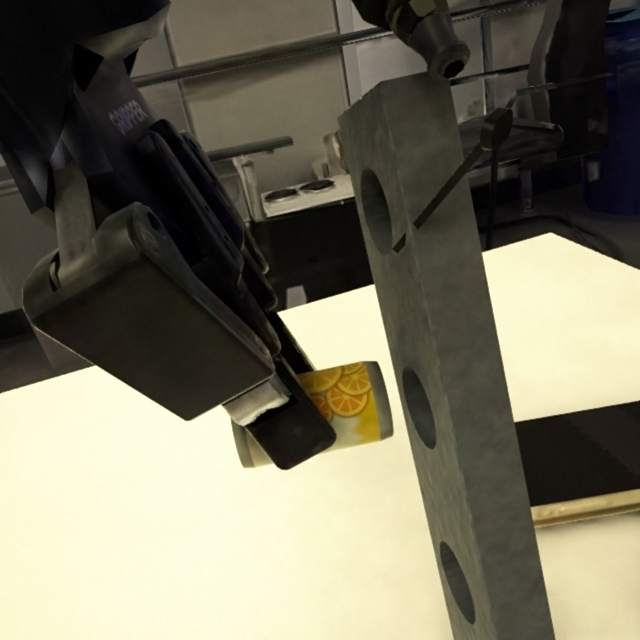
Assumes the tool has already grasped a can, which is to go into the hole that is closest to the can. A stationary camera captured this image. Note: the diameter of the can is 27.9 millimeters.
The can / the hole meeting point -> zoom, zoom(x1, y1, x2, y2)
zoom(180, 250, 480, 550)
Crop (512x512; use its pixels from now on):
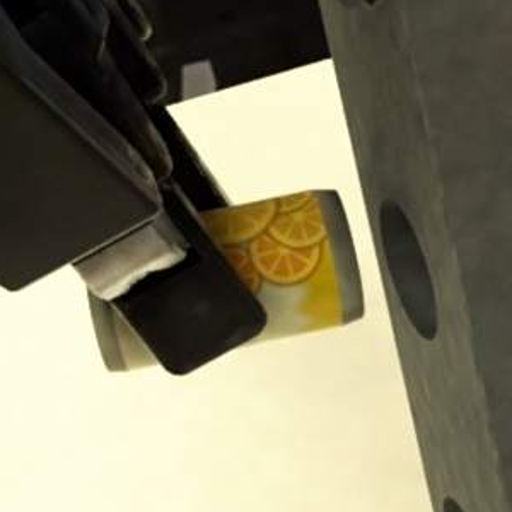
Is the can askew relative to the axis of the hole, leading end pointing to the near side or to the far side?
near side
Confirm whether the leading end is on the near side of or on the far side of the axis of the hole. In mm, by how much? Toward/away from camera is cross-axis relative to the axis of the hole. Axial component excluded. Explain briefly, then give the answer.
Leading end at [349, 252], hole at [407, 268]
Gap along the axis ≈ 9.5 mm
Pushed straight in, it lands at [393, 239]
Its miss has a component of 4.0 px to the far side
Scale that way ≈ 1.28 px/mm
Offset = 4.0 / 1.28 = 3.1 mm
So: far side, 3.1 mm
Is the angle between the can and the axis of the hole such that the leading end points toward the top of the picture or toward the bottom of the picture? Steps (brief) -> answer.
Leading end at [349, 252]
50 mm back along its center line: [102, 304]
If it were straight, that would be at [105, 324]
The difference has a component of 21.3 px toward the top of the picture
At about 5.17 px/mm, that's 21.3 / 5.17 = 4.1 mm
Its tail end leans asin(4.1 / 50) = 5° that way, so its leading end points toward the bottom of the picture
So: down
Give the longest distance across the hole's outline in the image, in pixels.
149 px
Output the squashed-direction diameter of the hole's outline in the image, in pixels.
38 px
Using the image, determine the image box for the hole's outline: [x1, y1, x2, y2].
[379, 198, 437, 340]
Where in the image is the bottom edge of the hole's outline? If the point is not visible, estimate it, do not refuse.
[429, 340]
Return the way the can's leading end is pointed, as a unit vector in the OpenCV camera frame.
[0.98, -0.20, 0.03]
